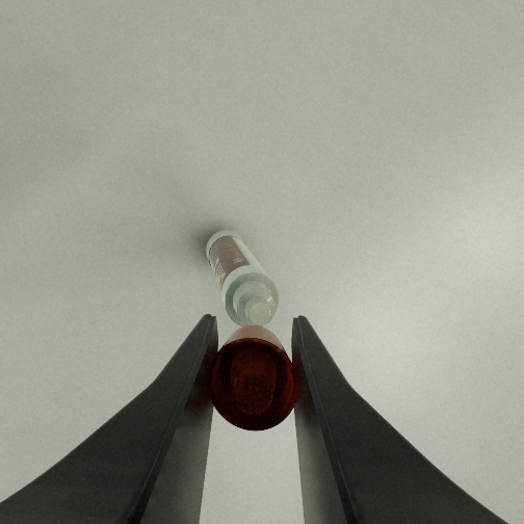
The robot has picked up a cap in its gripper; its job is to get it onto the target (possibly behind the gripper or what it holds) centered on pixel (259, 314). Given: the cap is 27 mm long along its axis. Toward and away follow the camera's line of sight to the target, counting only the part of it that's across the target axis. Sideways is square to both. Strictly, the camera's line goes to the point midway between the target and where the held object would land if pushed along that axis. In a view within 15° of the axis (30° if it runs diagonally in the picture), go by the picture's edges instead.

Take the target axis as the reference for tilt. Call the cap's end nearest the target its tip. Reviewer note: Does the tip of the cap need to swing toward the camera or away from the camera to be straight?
The tip needs to swing 10° toward the camera.

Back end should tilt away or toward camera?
away

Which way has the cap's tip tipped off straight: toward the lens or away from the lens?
Away from the lens, by 10°.

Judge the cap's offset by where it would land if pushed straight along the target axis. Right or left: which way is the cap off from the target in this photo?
It's off to the left.

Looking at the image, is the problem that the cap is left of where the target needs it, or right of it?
It's left of it.

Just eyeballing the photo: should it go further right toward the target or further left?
It should go further right.

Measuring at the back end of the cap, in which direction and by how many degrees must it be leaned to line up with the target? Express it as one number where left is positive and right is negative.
-11°
